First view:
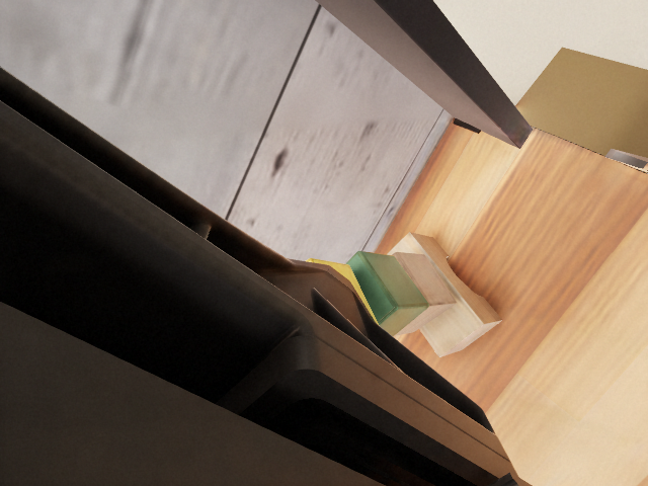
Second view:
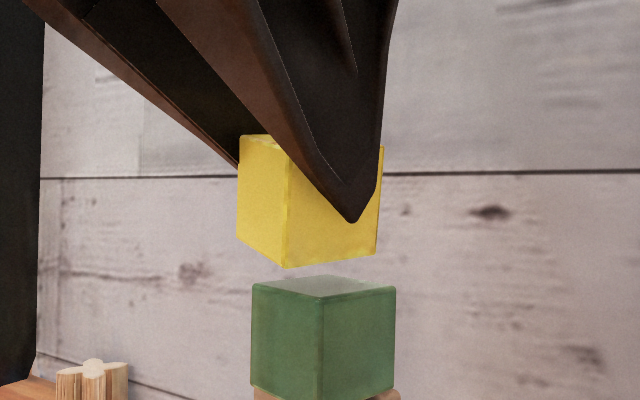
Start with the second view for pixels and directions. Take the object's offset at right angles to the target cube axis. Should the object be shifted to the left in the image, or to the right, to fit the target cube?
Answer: It should be shifted to the right.
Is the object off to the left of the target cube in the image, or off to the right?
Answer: It's off to the left.
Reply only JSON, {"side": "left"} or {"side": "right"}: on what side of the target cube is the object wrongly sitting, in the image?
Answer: {"side": "left"}
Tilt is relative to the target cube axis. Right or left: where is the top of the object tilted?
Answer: right
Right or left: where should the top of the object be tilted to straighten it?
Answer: left
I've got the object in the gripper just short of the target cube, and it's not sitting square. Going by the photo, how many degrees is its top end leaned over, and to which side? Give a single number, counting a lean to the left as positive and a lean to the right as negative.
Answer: -2°
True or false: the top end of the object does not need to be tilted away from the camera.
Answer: False
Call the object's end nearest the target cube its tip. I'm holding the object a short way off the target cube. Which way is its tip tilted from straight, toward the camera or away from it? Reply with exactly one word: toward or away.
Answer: away
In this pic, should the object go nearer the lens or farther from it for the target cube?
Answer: Nearer
